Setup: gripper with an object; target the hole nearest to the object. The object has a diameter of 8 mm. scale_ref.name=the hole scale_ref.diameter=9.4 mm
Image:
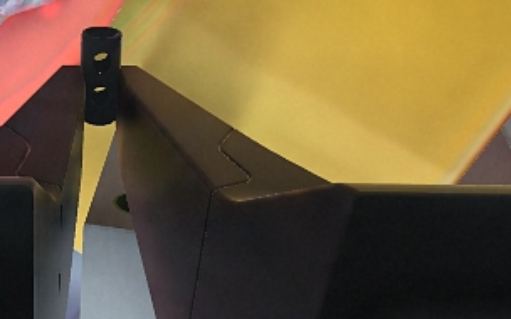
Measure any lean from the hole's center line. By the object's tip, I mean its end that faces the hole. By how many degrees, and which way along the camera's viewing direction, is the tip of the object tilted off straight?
10° away from the camera
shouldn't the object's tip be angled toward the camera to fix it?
yes
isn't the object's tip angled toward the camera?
no
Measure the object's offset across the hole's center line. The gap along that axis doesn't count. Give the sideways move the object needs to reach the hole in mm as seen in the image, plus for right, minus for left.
+9.1 mm
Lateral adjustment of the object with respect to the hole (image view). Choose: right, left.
Right
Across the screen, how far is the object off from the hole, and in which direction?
9.1 mm to the left
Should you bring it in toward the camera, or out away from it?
Out away from it
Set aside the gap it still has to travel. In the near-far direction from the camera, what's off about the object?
It's too near the camera.
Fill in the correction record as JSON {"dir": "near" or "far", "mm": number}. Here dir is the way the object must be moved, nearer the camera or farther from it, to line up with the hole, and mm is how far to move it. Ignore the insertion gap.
{"dir": "far", "mm": 4.5}
